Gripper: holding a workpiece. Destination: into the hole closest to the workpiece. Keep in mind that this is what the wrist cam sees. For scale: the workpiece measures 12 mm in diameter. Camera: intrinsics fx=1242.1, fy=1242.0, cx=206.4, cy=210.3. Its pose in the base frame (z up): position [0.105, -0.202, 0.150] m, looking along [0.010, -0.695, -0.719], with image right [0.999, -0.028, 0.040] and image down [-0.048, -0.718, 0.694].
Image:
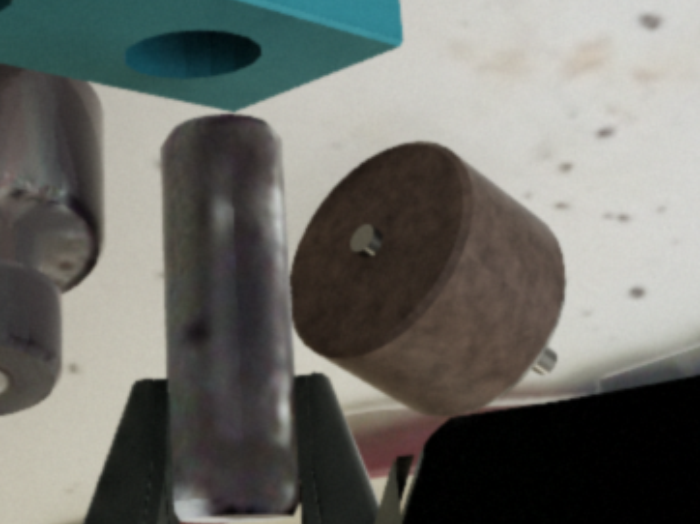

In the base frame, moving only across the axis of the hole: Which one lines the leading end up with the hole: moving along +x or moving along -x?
-x

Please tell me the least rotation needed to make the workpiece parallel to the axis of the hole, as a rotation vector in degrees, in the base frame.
[5, 1, 0]

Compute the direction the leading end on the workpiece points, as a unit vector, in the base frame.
[0.01, 0.47, -0.88]

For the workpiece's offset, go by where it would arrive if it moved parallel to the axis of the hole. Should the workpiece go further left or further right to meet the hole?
left

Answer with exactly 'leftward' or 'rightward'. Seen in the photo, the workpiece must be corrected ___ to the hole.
leftward

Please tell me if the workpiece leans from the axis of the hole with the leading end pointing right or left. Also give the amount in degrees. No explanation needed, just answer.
right, 1 deg

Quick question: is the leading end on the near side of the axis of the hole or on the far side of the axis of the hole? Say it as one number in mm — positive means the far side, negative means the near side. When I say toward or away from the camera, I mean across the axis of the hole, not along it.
0.5

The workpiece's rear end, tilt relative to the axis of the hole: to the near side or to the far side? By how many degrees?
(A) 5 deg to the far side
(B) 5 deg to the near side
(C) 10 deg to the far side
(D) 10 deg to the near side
B
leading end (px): (221, 133)
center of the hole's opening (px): (192, 55)
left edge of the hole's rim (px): (122, 59)
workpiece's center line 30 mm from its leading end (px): (234, 435)
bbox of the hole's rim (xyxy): [123, 30, 261, 78]
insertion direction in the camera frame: [-0.05, -0.97, 0.22]
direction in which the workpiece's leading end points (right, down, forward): [-0.04, -0.95, 0.31]
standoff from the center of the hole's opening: 8.2 mm
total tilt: 5 deg
